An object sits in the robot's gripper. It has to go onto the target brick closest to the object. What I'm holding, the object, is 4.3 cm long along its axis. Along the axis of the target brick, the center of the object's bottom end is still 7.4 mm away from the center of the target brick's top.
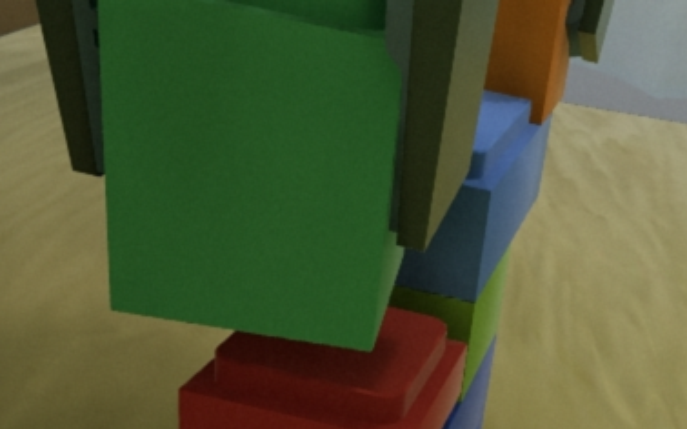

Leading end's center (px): [274, 279]
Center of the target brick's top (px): [339, 335]
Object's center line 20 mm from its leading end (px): [281, 141]
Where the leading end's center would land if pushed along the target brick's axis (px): [272, 327]
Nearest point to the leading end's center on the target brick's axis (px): [343, 288]
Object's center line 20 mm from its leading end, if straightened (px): [280, 139]
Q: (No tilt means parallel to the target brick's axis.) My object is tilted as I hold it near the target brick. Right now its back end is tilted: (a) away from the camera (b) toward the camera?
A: b
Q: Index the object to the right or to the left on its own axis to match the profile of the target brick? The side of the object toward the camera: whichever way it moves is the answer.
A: Left
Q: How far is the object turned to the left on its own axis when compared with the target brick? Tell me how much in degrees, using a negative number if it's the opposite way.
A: -10
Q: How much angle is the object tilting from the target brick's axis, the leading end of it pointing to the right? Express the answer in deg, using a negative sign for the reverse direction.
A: -1
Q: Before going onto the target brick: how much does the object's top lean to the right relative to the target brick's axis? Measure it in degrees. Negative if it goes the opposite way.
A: 1
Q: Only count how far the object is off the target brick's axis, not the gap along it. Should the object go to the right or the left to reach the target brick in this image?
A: The right
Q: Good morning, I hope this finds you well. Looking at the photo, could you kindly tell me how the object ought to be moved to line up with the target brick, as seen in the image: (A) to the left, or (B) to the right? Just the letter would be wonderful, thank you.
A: B
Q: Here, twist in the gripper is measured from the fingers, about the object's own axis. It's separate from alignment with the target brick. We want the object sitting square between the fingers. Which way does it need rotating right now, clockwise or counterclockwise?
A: It needs rotating clockwise, by 9°.
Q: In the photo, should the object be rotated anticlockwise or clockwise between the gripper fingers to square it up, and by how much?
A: It should be rotated 9° clockwise between the fingers.
